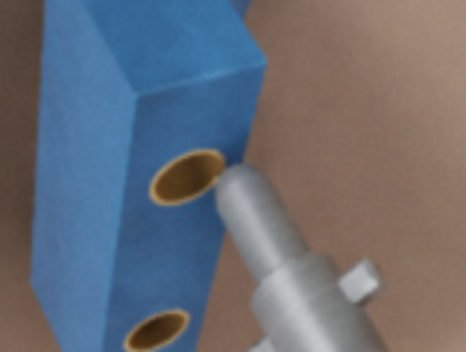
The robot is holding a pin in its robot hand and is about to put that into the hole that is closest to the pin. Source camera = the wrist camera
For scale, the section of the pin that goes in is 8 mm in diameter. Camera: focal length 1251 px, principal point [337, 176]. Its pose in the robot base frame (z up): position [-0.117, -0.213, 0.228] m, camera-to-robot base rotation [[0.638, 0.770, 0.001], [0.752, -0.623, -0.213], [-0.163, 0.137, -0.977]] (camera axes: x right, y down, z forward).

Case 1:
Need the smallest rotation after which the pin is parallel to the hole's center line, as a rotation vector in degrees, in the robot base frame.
[0, 2, 0]
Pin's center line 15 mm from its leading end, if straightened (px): [286, 264]
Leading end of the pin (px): [233, 176]
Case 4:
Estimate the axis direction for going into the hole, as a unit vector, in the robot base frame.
[-0.88, 0.00, -0.48]
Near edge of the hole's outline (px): [177, 161]
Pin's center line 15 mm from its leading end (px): [283, 264]
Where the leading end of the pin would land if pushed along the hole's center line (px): [223, 159]
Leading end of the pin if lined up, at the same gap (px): [197, 195]
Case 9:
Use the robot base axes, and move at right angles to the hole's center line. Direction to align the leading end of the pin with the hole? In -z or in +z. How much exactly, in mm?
1.9 mm +z
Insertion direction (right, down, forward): [-0.48, -0.74, 0.47]
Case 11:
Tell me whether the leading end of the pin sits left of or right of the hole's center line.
Right
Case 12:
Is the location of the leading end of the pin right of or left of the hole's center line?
Right
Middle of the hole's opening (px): [187, 177]
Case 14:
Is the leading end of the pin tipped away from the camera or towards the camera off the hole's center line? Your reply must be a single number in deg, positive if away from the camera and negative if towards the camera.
2
